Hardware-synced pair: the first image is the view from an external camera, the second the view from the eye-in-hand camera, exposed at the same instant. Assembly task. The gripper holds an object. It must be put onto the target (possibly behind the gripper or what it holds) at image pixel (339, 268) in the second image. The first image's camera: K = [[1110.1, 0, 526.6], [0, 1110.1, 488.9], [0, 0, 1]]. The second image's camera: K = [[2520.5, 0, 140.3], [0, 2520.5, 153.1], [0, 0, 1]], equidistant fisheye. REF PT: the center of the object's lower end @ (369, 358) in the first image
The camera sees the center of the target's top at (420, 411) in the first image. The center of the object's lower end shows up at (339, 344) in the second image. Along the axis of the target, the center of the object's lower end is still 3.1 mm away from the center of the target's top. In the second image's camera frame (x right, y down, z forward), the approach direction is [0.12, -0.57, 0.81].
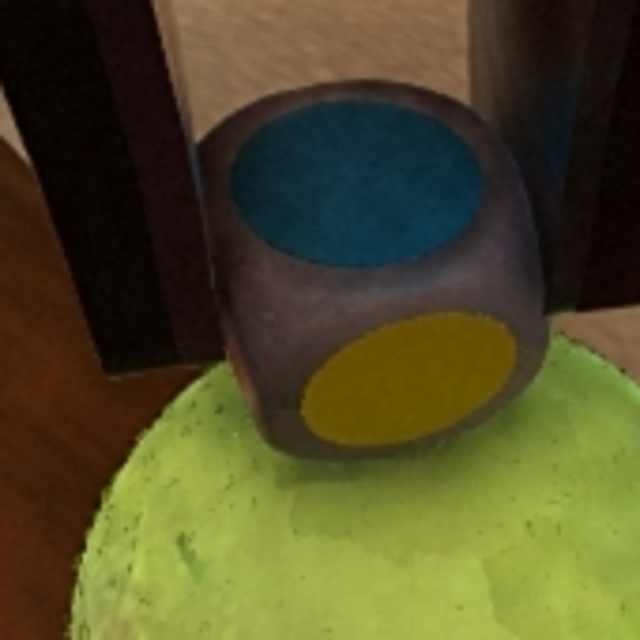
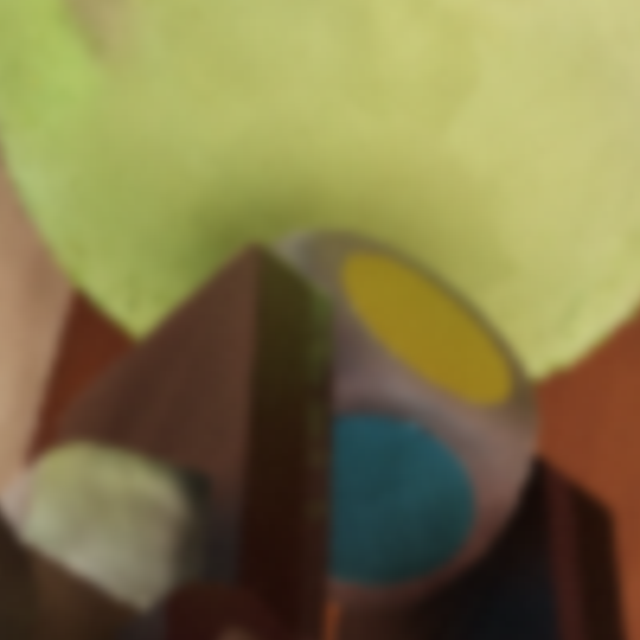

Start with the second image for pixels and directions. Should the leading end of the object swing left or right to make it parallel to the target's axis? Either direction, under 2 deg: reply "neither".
Right

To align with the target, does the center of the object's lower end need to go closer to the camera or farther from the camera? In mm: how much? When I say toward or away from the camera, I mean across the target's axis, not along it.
Closer, 4.7 mm

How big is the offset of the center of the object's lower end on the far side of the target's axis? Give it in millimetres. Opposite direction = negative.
4.7

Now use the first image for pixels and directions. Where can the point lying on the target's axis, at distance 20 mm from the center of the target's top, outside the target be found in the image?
(421, 202)

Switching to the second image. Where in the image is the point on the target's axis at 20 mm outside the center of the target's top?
(323, 449)

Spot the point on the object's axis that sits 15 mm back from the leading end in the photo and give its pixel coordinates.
(348, 466)

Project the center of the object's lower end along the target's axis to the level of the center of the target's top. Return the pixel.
(341, 318)

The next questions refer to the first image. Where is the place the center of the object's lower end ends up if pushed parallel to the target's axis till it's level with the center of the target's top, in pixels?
(370, 385)
